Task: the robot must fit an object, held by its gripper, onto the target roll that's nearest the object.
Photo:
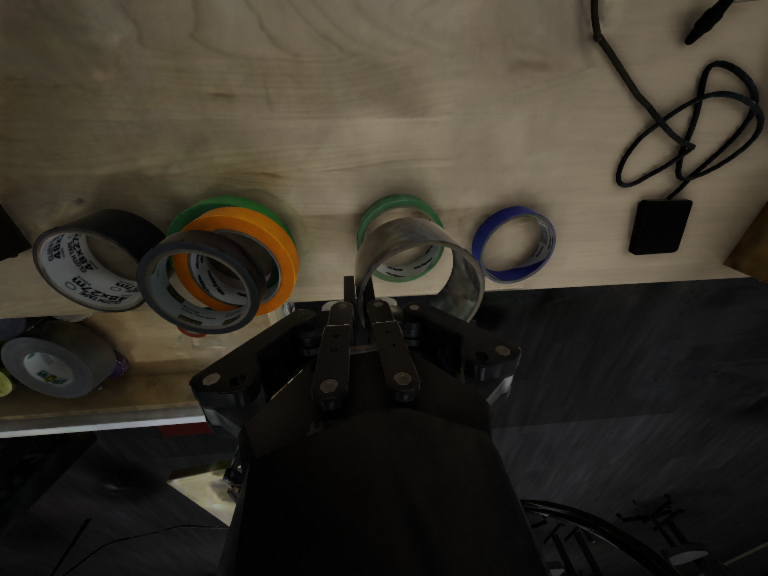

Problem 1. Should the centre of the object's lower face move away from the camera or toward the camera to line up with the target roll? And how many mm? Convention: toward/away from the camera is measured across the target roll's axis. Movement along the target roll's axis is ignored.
Away, 16 mm
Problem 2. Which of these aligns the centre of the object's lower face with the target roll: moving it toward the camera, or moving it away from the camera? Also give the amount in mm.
Away, 16 mm
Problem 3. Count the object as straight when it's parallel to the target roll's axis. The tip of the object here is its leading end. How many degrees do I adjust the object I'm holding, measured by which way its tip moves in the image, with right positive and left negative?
4°
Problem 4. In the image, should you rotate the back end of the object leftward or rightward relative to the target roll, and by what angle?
Leftward, 4°
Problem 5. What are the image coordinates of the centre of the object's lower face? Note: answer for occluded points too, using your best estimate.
(405, 268)
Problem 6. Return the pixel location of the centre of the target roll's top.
(401, 245)
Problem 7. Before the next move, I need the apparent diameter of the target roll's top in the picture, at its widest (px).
90 px
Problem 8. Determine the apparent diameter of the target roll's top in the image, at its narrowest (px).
81 px
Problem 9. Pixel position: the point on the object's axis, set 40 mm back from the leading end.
(417, 294)
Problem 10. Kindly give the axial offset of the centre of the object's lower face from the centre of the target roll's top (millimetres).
74 mm
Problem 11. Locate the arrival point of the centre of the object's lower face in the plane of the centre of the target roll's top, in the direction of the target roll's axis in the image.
(394, 232)
